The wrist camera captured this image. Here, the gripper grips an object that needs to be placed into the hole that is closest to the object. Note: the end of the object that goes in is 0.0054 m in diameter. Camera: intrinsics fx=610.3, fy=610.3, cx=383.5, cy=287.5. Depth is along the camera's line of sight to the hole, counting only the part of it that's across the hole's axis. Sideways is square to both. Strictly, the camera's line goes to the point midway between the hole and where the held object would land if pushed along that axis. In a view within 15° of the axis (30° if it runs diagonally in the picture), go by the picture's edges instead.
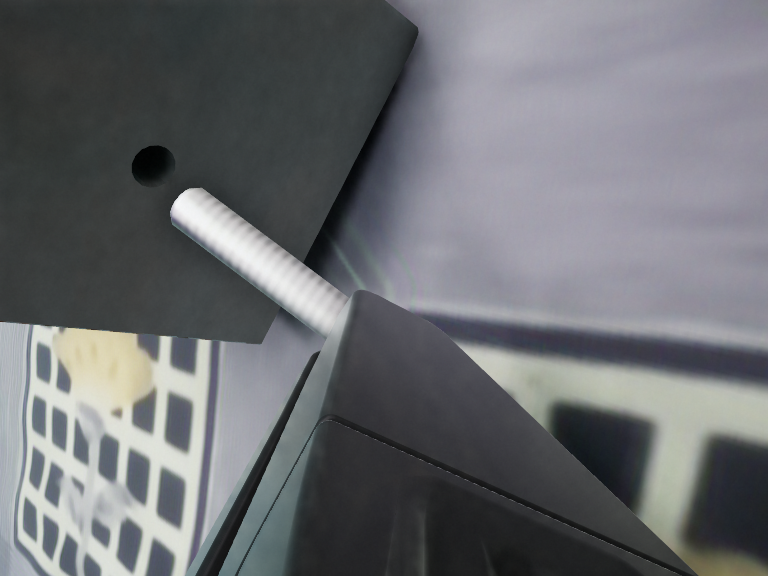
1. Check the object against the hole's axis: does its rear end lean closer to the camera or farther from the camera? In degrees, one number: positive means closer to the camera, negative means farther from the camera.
-32
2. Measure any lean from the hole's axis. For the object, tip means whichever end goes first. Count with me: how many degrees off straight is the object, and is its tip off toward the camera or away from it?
32 degrees, toward the camera.
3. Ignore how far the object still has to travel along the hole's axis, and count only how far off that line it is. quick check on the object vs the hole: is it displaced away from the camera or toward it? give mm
toward the camera, 4 mm
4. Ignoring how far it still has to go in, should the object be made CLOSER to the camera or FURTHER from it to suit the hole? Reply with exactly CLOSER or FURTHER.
FURTHER
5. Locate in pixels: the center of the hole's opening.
(154, 166)
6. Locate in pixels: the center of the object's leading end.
(182, 202)
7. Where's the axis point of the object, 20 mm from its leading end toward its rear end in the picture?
(319, 305)
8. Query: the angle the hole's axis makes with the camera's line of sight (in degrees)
31°
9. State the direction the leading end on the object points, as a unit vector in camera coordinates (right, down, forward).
[-0.80, -0.60, 0.06]
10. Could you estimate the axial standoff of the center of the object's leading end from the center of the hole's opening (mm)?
16 mm
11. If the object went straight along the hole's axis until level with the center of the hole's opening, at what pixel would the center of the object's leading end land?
(129, 152)
